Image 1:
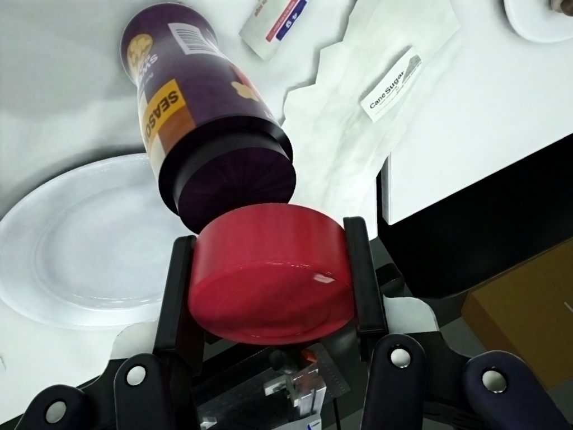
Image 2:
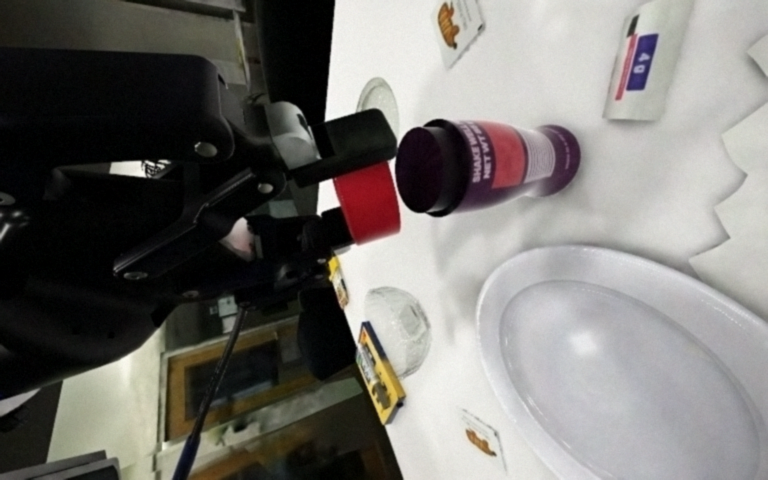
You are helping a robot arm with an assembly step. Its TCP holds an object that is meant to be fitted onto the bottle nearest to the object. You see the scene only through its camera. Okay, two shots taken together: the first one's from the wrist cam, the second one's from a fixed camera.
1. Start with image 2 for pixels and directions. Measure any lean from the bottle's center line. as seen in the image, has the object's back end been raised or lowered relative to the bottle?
it's been lowered.
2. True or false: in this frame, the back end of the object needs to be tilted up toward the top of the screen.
True
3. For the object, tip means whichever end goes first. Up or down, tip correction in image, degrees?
Down 11°
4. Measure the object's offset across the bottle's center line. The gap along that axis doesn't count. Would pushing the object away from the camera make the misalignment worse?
No
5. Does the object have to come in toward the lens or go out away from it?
out
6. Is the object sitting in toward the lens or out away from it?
in
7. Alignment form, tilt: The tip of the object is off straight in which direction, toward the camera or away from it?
The tip is off straight by 18° toward the camera.
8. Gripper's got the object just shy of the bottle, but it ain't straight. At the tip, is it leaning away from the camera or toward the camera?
Toward
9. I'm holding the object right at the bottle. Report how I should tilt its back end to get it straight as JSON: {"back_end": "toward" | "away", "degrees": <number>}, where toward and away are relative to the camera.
{"back_end": "toward", "degrees": 18}
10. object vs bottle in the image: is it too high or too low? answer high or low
low
